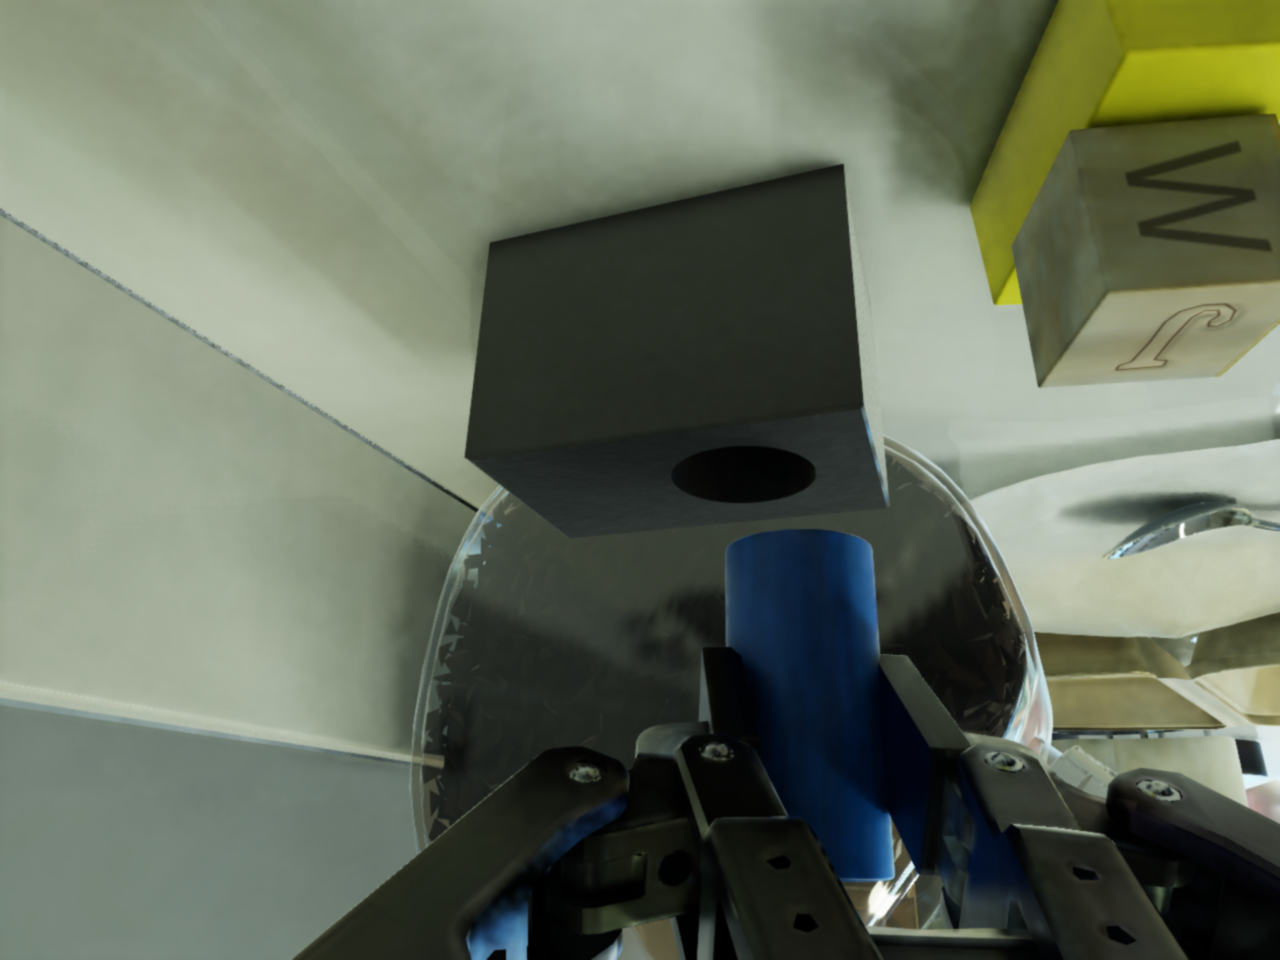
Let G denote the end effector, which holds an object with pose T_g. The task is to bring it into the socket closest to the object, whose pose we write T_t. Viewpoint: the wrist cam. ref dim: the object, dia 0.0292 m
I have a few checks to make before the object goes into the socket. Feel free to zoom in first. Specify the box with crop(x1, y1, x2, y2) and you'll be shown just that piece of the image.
crop(590, 300, 1210, 920)
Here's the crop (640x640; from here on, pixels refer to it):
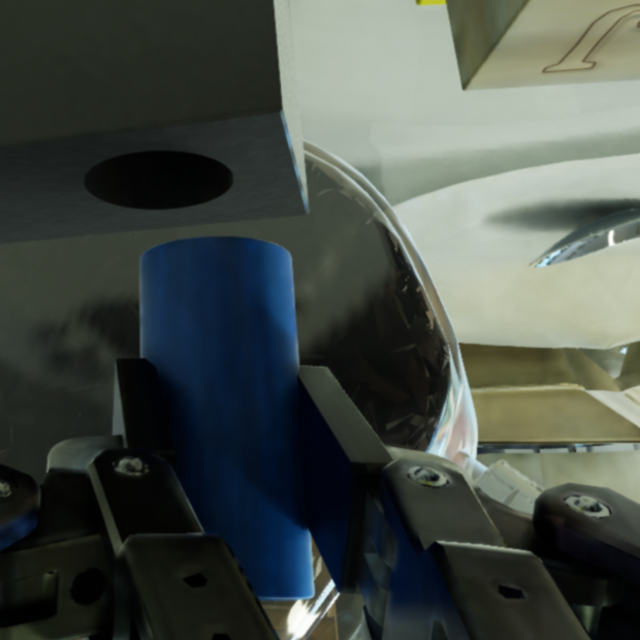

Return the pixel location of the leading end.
(214, 257)

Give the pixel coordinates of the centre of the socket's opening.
(158, 182)

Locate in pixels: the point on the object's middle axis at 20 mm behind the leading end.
(218, 360)

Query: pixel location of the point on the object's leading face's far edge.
(213, 277)

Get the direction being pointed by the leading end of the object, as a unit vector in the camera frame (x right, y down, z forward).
[0.03, -0.93, 0.36]

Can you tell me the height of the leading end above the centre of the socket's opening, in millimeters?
17.9 mm

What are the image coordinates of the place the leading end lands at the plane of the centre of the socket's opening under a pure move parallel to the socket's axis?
(210, 174)

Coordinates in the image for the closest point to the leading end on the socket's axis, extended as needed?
(159, 264)

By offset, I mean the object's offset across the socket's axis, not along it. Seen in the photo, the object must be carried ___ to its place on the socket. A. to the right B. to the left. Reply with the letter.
B

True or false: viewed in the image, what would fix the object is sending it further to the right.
False

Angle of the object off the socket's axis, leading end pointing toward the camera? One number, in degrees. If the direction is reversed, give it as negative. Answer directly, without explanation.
+2

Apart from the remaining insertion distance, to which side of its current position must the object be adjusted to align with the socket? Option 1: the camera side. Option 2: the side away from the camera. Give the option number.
2

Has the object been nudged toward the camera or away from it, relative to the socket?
Toward it

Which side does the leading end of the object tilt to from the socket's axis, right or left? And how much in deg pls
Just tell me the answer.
right, 1°
